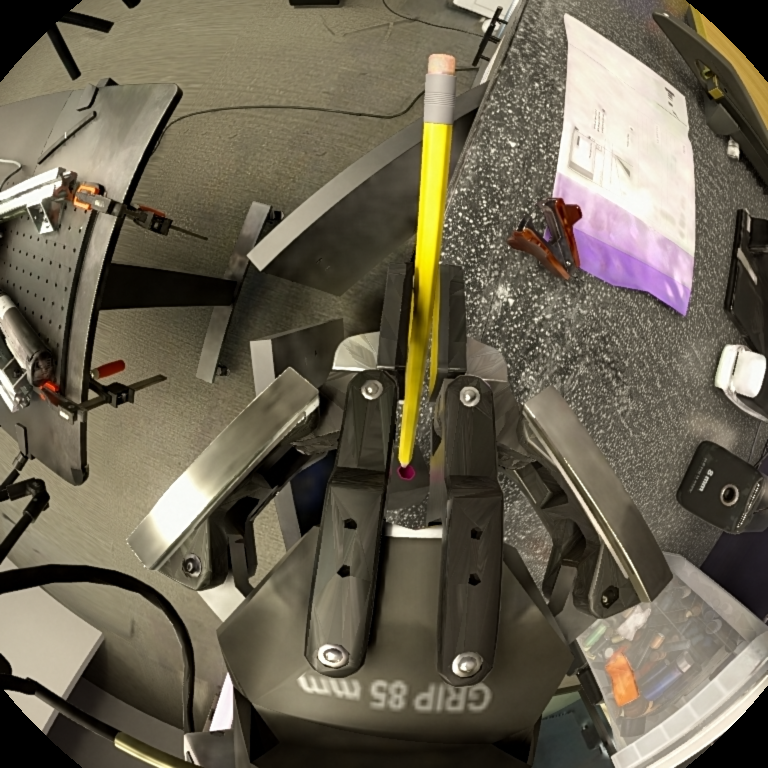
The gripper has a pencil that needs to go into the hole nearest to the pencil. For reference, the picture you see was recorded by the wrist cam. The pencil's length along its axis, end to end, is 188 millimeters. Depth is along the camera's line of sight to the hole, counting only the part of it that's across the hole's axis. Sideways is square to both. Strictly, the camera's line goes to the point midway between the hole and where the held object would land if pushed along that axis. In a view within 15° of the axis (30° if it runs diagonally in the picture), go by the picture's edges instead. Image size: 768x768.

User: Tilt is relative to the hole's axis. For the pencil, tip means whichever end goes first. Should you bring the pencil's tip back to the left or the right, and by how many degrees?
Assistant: The left, 11°
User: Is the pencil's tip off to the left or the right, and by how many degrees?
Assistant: The right, 11°
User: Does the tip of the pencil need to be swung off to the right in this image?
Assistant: No.
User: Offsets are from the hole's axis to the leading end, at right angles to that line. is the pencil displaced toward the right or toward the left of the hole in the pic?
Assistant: toward the left
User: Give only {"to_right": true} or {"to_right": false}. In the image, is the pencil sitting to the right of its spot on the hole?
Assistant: {"to_right": false}
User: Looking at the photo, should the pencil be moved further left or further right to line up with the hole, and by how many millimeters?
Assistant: Further right, 2.3 mm
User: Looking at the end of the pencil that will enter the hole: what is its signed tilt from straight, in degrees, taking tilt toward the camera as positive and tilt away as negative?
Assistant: -8°
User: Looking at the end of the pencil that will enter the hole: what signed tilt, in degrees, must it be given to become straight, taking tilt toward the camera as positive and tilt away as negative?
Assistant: 8°
